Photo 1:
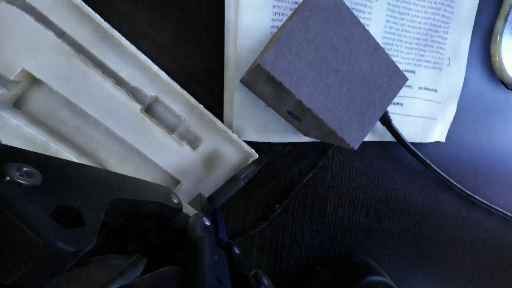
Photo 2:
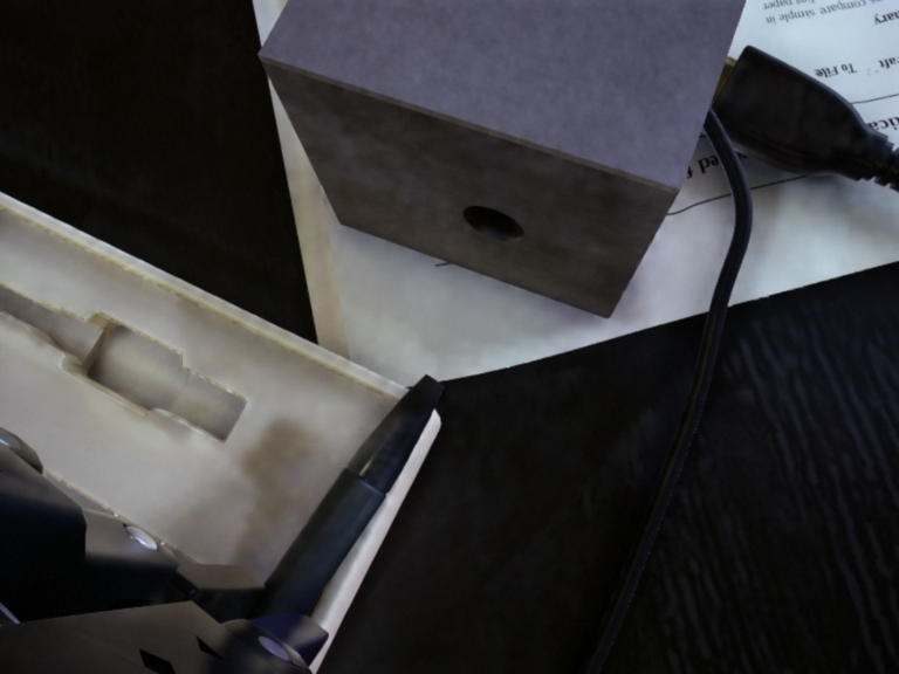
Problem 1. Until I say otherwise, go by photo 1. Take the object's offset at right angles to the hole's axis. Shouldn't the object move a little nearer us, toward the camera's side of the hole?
Yes

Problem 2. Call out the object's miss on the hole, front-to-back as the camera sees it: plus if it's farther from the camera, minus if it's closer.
+1.7 mm

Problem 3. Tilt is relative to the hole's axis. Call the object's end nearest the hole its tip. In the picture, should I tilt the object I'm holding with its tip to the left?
Yes
